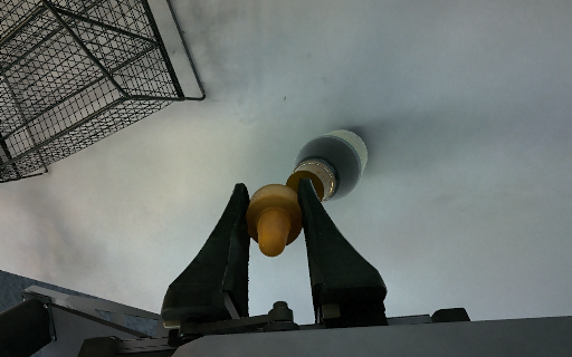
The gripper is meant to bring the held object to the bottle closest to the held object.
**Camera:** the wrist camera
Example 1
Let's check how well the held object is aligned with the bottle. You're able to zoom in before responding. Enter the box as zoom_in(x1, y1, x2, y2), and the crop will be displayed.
zoom_in(150, 120, 320, 290)
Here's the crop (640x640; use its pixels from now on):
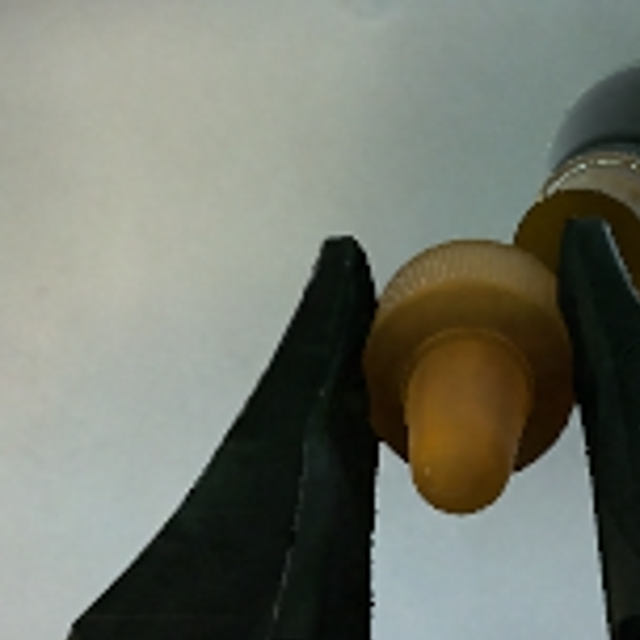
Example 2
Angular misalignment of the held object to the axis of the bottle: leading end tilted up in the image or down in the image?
up
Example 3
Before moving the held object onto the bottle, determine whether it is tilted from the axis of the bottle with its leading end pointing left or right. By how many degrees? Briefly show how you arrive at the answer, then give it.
Leading end at (474, 334)
30 mm back along its center line: (465, 421)
If it were straight, that would be at (387, 409)
The difference has a component of 72.6 px right
At about 7.34 px/mm, that's 72.6 / 7.34 = 9.9 mm
Its tail end leans asin(9.9 / 30) = 19° that way, so its leading end points left
Answer: 19° left
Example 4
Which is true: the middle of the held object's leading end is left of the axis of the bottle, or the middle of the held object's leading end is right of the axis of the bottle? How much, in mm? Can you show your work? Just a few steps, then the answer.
Leading end at (474, 334), bottle at (582, 263)
Gap along the axis ≈ 20.1 mm
Pushed straight on, it lands at (517, 296)
Its miss has a component of 65.3 px left
Scale that way ≈ 5.73 px/mm
Offset = 65.3 / 5.73 = 11.4 mm
Answer: 11.4 mm left
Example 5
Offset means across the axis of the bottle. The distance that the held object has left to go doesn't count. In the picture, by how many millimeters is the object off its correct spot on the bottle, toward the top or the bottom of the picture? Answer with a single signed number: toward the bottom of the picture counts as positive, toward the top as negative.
+6.9 mm
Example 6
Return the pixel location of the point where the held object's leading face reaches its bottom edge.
(475, 426)
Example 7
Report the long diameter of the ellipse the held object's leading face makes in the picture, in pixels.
202
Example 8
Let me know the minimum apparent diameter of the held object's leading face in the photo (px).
189
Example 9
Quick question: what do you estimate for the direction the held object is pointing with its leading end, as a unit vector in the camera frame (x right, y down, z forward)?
[0.00, -0.26, 0.97]
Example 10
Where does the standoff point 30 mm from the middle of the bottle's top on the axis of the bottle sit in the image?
(524, 319)
